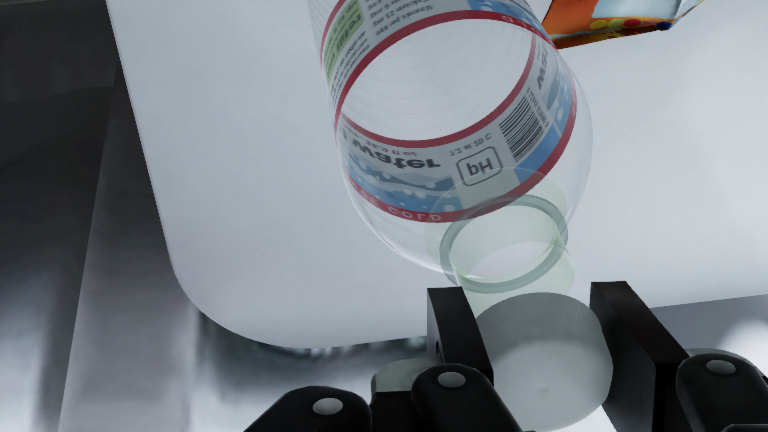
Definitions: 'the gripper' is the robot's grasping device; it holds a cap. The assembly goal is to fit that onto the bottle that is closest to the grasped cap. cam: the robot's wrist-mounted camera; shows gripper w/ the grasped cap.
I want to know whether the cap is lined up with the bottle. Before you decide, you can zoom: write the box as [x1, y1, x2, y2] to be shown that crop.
[340, 100, 630, 390]
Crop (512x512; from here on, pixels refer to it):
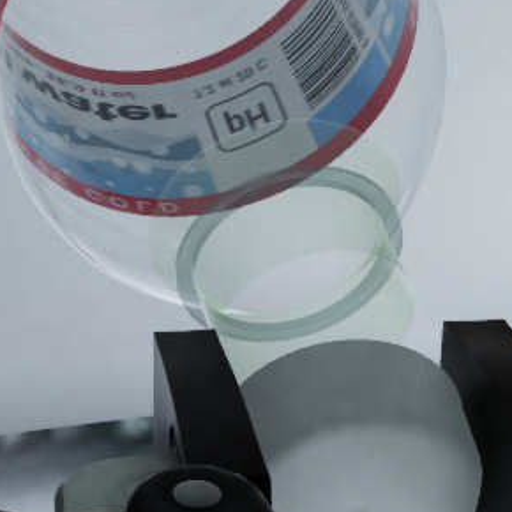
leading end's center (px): (337, 433)
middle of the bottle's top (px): (290, 262)
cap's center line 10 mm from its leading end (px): (356, 501)
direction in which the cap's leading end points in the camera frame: [-0.05, -0.59, 0.81]
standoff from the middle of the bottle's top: 25.1 mm
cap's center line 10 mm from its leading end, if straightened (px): (364, 505)
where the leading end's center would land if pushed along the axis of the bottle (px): (279, 277)
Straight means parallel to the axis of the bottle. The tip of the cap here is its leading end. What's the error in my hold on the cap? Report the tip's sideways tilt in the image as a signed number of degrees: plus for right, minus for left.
4°
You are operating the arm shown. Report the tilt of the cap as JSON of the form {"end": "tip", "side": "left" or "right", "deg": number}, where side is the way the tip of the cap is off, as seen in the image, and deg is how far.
{"end": "tip", "side": "right", "deg": 4}
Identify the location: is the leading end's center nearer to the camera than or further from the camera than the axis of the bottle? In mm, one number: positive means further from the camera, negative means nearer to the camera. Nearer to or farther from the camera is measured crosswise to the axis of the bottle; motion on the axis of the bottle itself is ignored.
1.8
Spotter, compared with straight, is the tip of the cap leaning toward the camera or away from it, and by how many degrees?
Away from the camera, 7°
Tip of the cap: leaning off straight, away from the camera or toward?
Away
